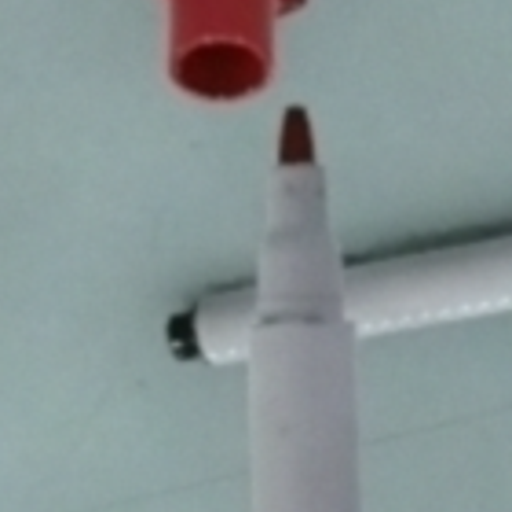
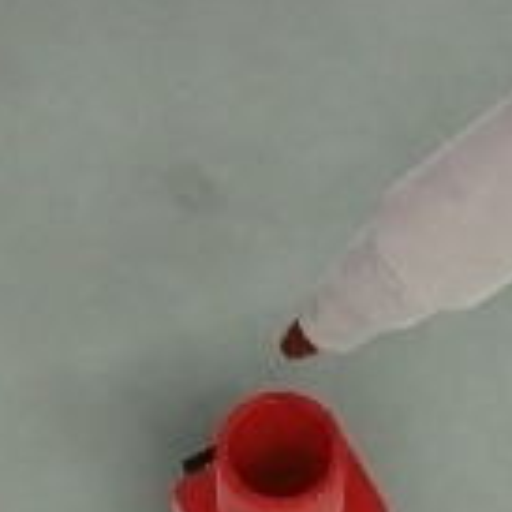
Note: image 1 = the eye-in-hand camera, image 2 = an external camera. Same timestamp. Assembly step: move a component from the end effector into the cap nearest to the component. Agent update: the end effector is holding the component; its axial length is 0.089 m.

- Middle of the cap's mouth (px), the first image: (221, 70)
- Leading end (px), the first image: (295, 105)
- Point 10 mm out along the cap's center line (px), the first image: (220, 164)
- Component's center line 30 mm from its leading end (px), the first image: (306, 466)
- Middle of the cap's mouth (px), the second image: (280, 449)
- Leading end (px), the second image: (289, 349)
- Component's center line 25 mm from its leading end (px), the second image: (497, 200)
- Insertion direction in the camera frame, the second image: [-0.03, 0.39, 0.92]
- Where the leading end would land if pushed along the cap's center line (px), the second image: (289, 370)
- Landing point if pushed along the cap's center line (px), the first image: (294, 71)
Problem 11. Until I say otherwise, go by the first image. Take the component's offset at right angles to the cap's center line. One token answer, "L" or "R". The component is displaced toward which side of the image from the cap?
R
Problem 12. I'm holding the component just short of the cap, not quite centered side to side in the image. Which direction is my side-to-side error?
Rightward.
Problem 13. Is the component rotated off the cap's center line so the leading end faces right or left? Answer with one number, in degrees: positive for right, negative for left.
-1
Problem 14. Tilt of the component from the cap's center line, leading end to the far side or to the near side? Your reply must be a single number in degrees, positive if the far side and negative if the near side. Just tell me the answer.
-30
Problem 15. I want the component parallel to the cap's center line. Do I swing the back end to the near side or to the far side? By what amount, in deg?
Near side, 30°
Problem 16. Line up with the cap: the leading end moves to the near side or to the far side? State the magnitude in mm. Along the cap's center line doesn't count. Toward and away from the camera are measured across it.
0 mm
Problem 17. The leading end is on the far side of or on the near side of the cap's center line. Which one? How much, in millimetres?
0 mm
